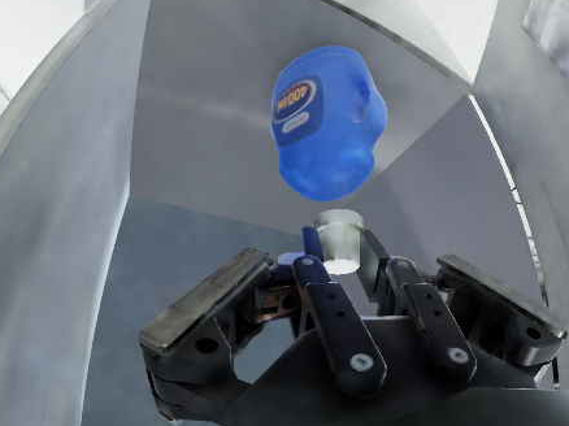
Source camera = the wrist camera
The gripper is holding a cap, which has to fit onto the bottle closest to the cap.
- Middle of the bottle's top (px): [332, 193]
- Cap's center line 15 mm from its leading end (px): [339, 248]
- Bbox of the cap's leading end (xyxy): [312, 208, 362, 233]
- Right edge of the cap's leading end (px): [362, 220]
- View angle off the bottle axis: 55°
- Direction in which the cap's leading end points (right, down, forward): [0.07, -0.89, 0.45]
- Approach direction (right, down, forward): [0.06, -0.88, 0.47]
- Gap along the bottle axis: 15 mm
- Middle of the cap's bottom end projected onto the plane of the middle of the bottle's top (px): [335, 197]
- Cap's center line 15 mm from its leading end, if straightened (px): [339, 248]
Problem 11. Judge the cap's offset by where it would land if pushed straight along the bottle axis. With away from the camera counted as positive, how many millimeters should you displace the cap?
-4 mm
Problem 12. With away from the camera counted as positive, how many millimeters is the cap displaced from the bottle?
4 mm
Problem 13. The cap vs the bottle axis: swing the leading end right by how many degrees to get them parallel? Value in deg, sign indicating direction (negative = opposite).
-1
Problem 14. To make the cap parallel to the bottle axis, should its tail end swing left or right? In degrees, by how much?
1° right
